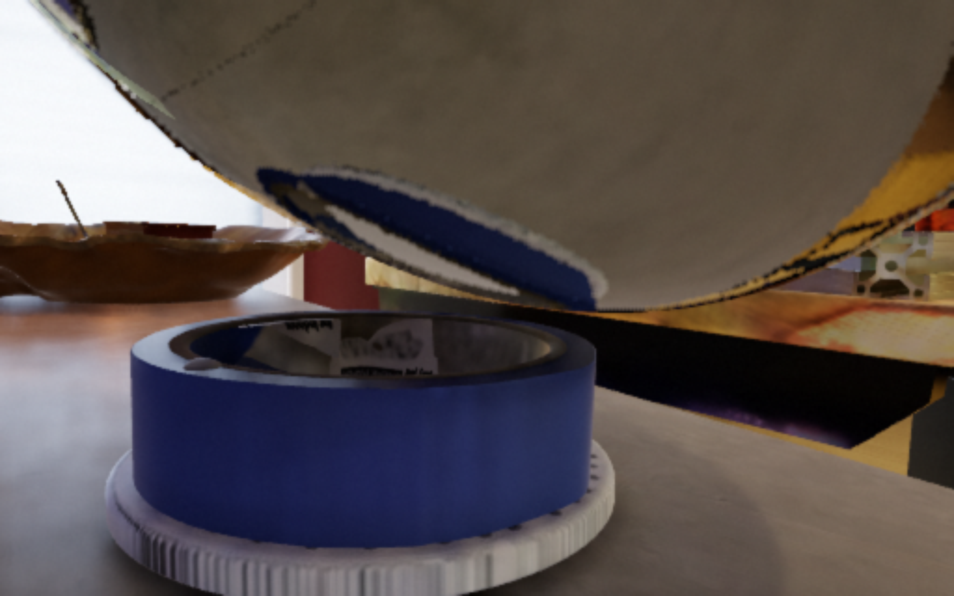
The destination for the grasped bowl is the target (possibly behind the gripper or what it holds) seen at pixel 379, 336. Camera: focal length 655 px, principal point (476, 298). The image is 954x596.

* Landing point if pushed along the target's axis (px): (366, 342)
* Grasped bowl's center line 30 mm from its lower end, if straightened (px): (371, 39)
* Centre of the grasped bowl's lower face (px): (368, 195)
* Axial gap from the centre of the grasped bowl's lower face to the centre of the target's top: 29.8 mm
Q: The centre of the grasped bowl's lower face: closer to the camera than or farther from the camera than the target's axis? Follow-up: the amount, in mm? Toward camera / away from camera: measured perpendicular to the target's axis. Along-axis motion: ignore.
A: Unclear from this view: probably between 11.0 mm closer and 0.0 mm. I'd look again from closer, or from another side.
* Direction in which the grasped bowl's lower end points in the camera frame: [-0.45, 0.85, 0.26]
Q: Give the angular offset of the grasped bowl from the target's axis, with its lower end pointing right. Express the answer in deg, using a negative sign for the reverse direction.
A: -23
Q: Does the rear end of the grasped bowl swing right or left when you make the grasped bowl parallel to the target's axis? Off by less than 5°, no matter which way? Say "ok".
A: Left
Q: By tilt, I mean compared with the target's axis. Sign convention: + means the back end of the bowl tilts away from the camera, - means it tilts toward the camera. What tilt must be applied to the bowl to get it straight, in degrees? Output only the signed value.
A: +15
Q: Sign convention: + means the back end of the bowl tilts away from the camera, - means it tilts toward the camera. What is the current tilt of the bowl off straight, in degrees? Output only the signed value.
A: -15
